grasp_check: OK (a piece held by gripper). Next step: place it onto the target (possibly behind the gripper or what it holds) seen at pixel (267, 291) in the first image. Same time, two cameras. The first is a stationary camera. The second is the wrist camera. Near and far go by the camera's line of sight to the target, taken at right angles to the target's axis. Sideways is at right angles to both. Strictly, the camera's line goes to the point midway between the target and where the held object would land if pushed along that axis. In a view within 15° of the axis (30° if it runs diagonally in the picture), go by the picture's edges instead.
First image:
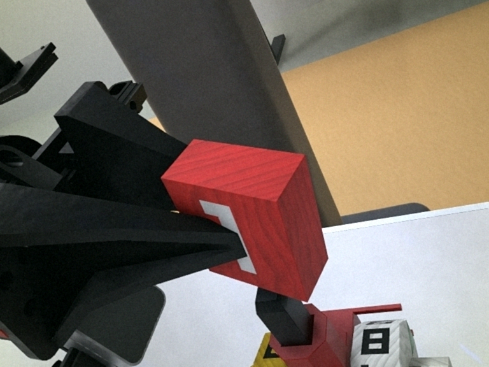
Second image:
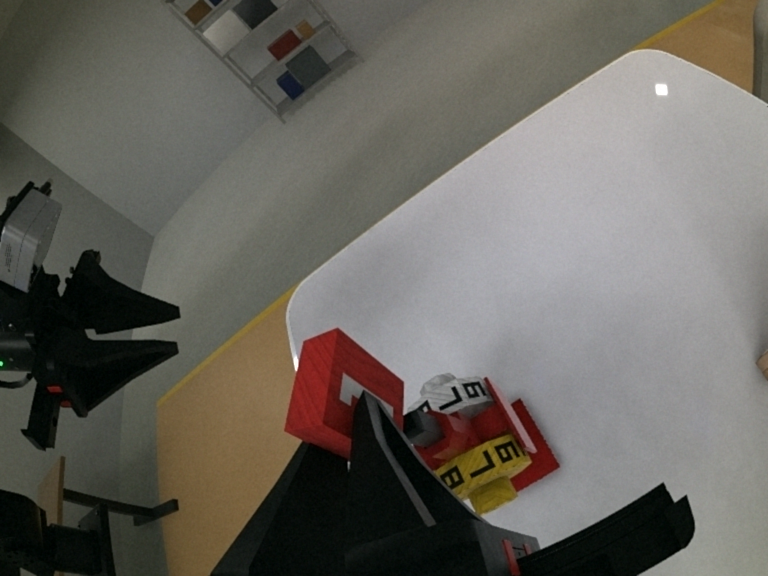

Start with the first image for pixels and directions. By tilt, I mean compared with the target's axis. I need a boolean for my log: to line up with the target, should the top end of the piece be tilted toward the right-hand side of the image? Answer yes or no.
no

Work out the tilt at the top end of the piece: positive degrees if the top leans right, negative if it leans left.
+9°

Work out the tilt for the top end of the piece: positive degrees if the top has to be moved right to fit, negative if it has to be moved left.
-9°

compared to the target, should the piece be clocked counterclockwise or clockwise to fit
counterclockwise

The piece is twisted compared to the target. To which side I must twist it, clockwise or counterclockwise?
Counterclockwise

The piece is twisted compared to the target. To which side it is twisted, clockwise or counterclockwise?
Clockwise

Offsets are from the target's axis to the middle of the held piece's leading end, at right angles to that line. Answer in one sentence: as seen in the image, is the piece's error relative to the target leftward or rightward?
Its error is rightward.

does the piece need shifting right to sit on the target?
no

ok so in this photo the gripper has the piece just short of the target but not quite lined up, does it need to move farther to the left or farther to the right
farther to the left

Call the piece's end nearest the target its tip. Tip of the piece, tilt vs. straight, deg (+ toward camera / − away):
-8°

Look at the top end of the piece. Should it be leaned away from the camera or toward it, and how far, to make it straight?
Away from the camera, 8 degrees

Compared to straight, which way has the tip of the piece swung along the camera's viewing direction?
Away from the camera

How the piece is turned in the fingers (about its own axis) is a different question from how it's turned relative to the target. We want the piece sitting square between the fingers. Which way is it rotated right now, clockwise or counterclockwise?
Right now it's rotated clockwise, by 15°.

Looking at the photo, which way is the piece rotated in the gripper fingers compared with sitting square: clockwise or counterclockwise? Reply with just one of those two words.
clockwise

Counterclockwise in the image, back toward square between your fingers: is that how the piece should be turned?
Yes

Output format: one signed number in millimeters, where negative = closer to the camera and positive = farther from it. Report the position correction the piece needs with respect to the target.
-4
